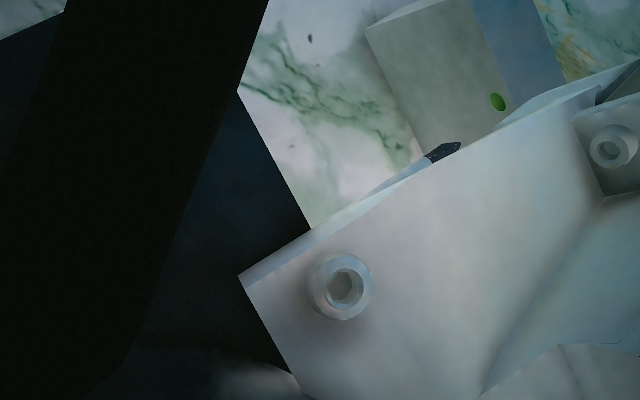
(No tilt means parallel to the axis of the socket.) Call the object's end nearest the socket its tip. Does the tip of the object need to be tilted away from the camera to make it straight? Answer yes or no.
no

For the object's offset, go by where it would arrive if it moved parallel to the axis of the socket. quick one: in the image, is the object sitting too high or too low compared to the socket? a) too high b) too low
b

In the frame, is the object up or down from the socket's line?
It's down from the line in the frame.
